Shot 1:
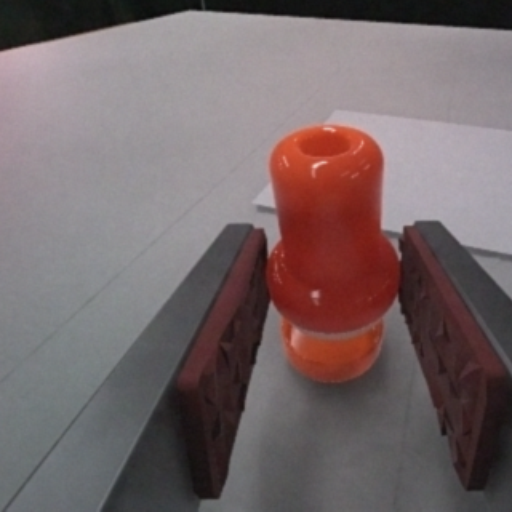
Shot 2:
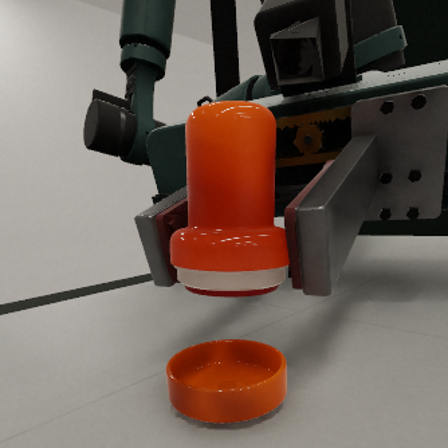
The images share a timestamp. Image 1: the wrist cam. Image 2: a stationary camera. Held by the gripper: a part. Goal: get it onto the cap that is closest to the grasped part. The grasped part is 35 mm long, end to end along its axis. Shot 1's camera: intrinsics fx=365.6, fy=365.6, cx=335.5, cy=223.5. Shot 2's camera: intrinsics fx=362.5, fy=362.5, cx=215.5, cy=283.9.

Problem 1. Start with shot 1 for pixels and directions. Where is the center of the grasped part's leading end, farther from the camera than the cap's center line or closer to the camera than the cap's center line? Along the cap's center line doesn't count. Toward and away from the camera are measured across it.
closer
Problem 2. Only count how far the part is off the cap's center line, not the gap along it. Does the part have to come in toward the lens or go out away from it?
out
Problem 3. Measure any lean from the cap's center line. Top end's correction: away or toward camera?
away
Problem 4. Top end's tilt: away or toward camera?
toward
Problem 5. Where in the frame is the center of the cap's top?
(332, 320)
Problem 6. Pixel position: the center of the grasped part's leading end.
(334, 297)
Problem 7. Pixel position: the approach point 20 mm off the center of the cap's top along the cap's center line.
(333, 260)
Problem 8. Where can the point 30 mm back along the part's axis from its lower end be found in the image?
(327, 173)
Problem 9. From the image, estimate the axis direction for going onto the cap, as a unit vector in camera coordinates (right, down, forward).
[-0.01, 0.79, 0.61]
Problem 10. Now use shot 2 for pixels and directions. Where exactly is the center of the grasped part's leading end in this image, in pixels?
(231, 285)
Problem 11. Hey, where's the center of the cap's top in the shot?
(225, 360)
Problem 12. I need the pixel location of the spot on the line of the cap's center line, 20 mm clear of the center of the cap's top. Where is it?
(218, 267)
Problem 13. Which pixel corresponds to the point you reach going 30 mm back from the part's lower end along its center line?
(230, 138)
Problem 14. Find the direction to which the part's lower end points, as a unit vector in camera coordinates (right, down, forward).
[0.01, 0.98, 0.21]
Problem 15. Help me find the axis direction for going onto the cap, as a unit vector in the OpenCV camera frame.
[0.07, 0.97, 0.21]
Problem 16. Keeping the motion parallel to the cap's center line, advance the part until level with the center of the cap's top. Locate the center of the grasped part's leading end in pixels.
(235, 350)
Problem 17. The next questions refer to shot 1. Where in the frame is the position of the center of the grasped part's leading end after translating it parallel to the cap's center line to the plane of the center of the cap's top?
(334, 339)
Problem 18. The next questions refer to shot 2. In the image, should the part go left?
Yes
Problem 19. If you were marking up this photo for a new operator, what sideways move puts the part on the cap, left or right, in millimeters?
Left, 2.3 mm
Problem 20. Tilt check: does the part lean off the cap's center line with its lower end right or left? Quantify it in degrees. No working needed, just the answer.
left, 3°
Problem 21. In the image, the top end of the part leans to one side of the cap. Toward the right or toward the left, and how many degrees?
Toward the right, 3°
